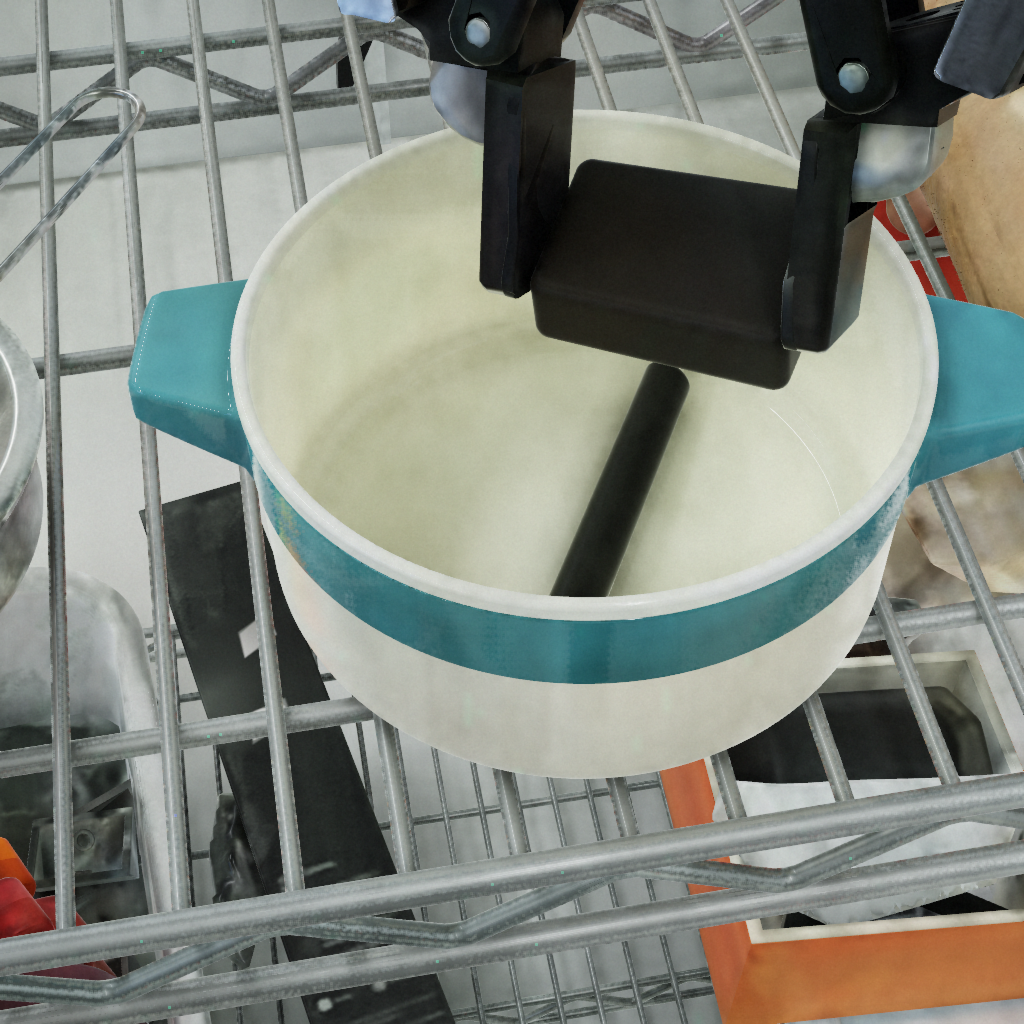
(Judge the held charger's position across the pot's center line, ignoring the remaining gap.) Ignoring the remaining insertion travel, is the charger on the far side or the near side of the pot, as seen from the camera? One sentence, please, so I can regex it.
It is on the far side.
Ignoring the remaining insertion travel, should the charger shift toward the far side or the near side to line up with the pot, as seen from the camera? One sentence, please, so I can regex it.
It should shift toward the near side.
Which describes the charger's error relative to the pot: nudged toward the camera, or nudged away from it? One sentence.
It's nudged away from the camera.
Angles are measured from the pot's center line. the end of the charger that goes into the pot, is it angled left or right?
right
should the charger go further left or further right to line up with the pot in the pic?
further left
